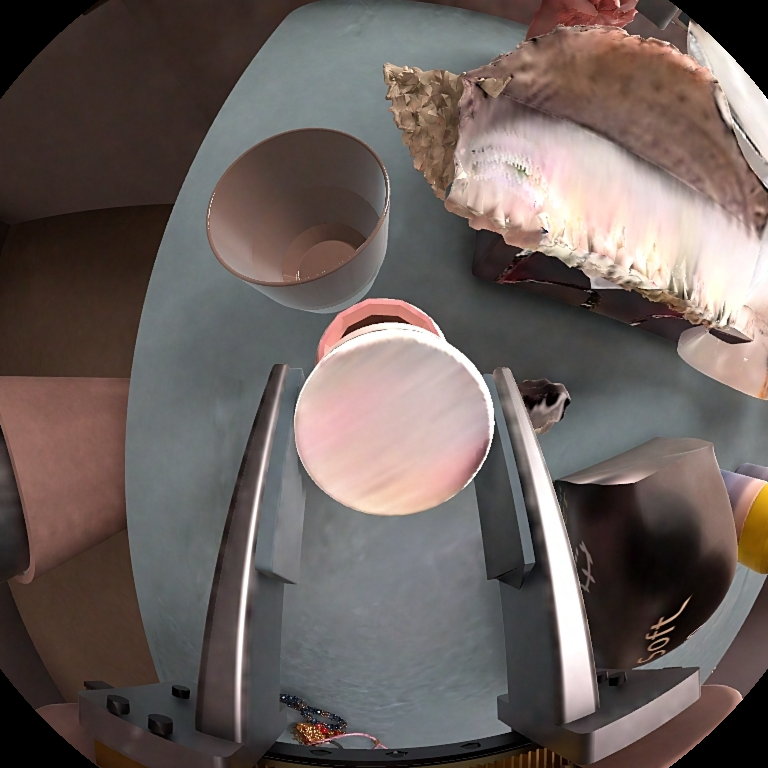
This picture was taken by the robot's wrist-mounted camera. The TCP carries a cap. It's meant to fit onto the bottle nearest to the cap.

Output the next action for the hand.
Swing the cap's back end 2.6° to the left and 15.5° toward the top of the picture, pivoting on its lower end. Move the cap 2 mm to the left and 11 mm toward the top of the picture. Then slide it straight on.
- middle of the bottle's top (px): [382, 361]
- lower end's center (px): [390, 404]
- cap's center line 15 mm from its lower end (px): [394, 428]
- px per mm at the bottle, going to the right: 3.7
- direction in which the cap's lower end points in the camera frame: [-0.04, -0.27, 0.96]
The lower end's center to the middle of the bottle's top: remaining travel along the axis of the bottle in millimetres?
Can't tell exactly when looking along the axis: about 0 to 9 mm. A look from the side would settle it.
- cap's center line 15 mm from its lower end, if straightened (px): [391, 409]
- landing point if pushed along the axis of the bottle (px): [390, 403]
